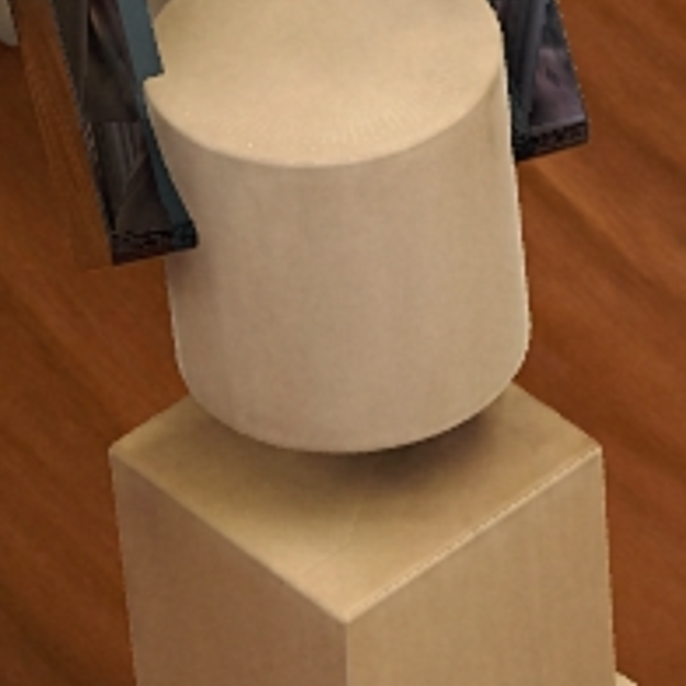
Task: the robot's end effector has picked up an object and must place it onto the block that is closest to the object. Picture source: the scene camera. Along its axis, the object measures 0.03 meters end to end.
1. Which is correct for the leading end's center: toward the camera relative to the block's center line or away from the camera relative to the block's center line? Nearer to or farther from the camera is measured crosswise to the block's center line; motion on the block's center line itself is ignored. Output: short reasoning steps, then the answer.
Leading end at (353, 341), block at (354, 443)
Gap along the axis ≈ 8.3 mm
Pushed straight on, it lands at (359, 416)
Its miss has a component of 26.0 px away from the camera
Scale that way ≈ 8.43 px/mm
Offset = 26.0 / 8.43 = 3.1 mm
Answer: Away
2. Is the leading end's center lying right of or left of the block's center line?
Right
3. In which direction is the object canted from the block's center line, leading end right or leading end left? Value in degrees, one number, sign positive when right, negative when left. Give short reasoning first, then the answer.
Leading end at (353, 341)
30 mm back along its center line: (321, 46)
If it were straight, that would be at (330, 57)
The difference has a component of 7.3 px left
At about 12.84 px/mm, that's 7.3 / 12.84 = 0.6 mm
Its top leans asin(0.6 / 30) = 1° that way, so its leading end points right
Answer: 1
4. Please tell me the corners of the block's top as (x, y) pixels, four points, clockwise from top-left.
(101, 443), (366, 272), (609, 442), (342, 622)
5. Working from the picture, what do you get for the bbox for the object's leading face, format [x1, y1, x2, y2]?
[178, 229, 529, 457]
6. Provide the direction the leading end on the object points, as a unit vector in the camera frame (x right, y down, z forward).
[0.07, 0.77, 0.64]
